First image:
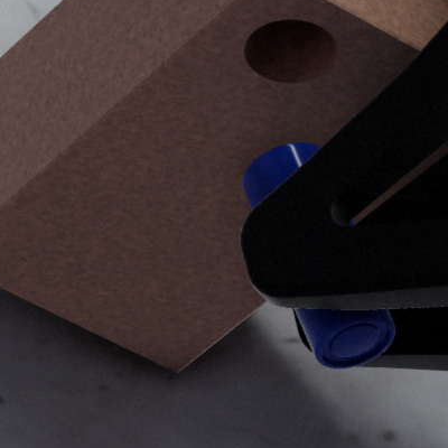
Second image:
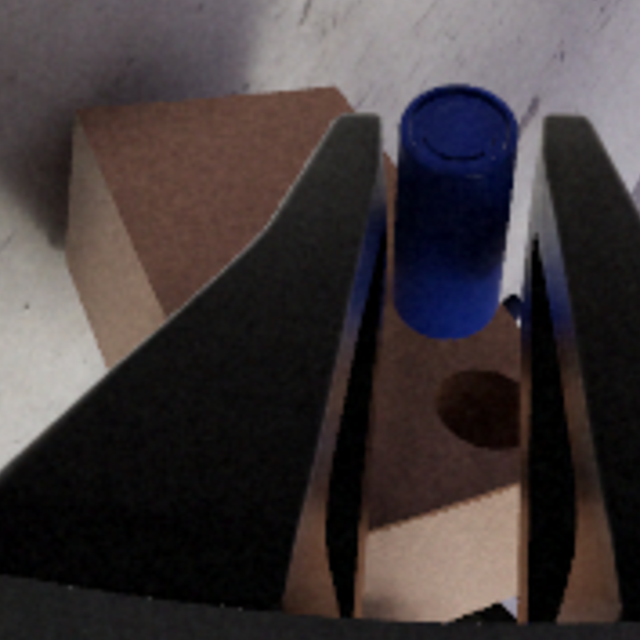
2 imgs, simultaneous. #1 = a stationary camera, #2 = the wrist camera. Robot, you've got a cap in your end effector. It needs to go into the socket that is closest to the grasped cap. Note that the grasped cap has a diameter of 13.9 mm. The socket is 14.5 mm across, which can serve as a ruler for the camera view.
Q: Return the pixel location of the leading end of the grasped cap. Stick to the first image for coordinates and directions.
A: (284, 170)

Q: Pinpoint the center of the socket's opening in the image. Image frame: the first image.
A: (291, 51)

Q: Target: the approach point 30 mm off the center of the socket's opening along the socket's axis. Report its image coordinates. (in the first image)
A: (290, 198)

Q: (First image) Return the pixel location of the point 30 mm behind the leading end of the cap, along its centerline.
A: (347, 322)

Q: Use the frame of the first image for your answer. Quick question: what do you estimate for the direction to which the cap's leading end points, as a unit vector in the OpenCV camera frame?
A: [-0.31, -0.75, 0.59]

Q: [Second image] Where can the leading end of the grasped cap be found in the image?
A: (445, 294)

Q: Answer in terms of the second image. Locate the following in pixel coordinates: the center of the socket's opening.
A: (487, 408)

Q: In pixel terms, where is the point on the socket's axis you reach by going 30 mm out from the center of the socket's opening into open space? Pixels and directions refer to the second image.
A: (551, 247)

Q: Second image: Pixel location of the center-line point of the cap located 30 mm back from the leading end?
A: (457, 150)

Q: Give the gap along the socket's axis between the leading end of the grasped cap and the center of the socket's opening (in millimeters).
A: 15 mm

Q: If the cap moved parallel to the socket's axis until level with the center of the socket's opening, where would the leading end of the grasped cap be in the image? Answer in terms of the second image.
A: (419, 372)

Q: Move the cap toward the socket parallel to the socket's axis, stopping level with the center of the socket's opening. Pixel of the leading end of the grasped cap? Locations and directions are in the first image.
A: (284, 96)

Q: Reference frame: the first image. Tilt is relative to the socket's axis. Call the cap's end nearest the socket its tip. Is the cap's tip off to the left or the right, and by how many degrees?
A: The left, 19°

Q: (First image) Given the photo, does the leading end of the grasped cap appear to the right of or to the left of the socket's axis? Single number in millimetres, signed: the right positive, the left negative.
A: -1

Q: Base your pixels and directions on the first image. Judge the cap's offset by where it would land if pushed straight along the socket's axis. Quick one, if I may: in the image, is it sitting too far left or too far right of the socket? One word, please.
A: left

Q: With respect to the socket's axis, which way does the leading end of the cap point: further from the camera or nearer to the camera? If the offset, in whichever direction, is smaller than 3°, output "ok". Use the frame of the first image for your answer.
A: Nearer

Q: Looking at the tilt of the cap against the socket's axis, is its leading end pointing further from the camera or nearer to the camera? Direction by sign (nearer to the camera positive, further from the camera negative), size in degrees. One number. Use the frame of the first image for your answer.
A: 4

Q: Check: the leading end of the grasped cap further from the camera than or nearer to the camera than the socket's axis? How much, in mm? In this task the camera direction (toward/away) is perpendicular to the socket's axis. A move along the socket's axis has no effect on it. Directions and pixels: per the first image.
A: Further, 11 mm

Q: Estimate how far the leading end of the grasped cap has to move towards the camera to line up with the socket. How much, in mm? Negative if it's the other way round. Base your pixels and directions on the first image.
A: 11
